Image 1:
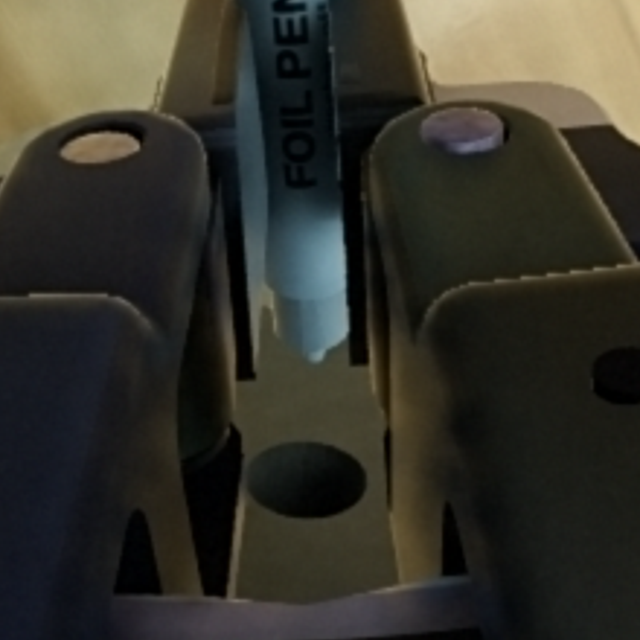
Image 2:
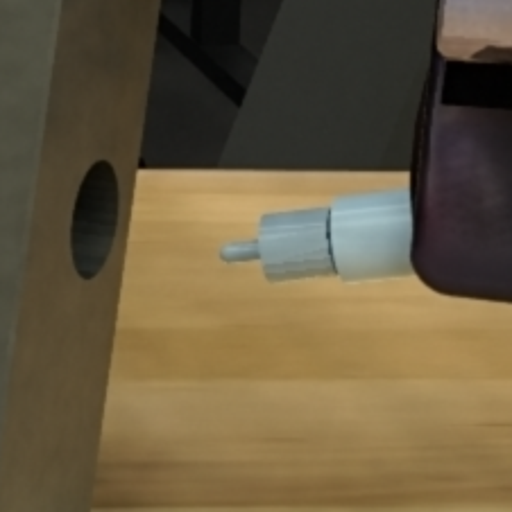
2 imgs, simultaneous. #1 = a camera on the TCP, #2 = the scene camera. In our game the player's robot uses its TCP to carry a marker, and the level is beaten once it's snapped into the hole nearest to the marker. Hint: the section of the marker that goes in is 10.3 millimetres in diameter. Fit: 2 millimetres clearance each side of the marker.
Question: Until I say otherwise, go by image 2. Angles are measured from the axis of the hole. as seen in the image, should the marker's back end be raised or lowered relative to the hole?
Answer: it should be lowered.
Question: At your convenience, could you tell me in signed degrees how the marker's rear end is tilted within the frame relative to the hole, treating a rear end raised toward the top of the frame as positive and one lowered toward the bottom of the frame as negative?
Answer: +14°
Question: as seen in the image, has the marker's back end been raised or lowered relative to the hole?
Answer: it's been raised.
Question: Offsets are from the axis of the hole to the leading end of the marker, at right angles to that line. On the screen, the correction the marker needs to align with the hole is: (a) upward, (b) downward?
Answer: (a) upward
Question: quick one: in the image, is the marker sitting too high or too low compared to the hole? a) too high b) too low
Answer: b
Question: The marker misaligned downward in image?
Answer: Yes
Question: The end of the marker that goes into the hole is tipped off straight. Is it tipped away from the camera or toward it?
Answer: toward
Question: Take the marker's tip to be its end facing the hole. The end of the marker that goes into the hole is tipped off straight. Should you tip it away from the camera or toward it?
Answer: away
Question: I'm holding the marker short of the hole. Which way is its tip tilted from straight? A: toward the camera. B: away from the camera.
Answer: A
